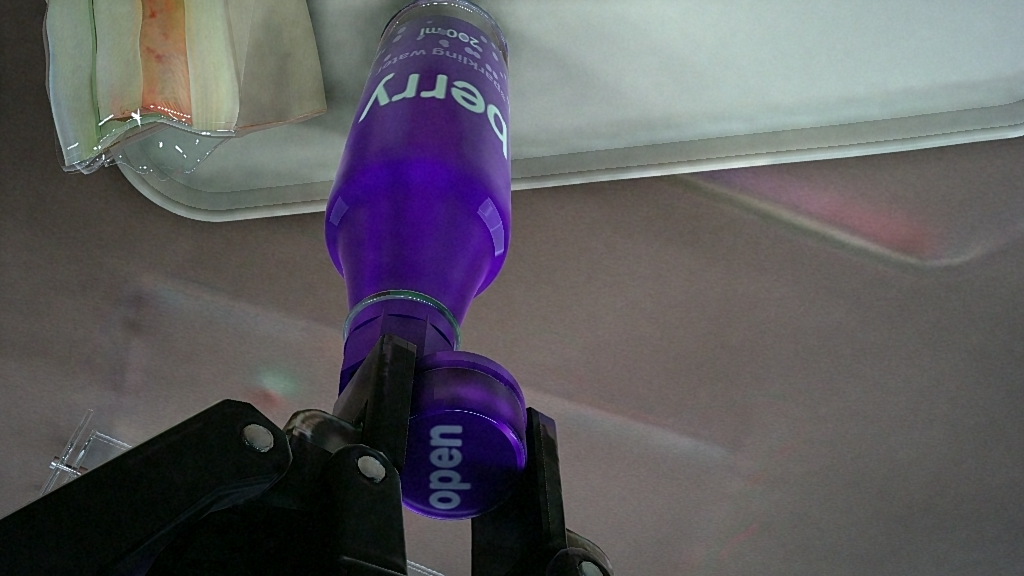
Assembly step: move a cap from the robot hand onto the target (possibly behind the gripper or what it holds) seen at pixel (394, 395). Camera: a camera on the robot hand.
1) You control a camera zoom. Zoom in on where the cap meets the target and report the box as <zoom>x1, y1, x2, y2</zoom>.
<zoom>200, 126, 650, 576</zoom>
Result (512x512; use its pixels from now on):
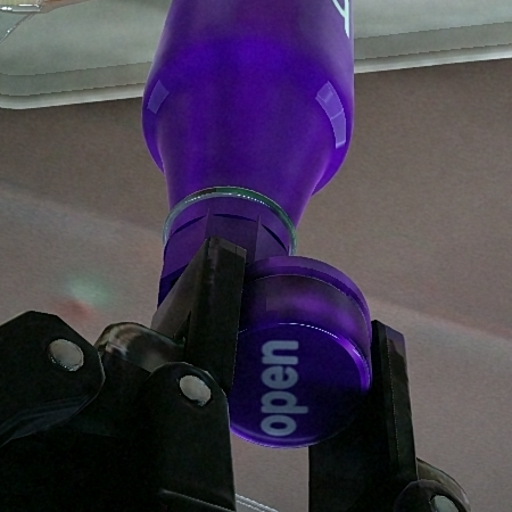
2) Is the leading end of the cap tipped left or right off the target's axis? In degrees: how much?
1 degree left
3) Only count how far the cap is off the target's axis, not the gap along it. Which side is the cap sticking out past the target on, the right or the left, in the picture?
right
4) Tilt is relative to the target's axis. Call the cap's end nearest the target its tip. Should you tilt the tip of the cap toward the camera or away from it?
toward
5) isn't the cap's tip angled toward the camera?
no
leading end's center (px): (288, 325)
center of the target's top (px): (220, 306)
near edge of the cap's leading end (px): (297, 255)
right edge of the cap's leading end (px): (370, 332)
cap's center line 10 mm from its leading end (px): (287, 360)
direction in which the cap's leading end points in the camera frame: [-0.04, -0.46, 0.89]
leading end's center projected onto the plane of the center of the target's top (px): (289, 310)
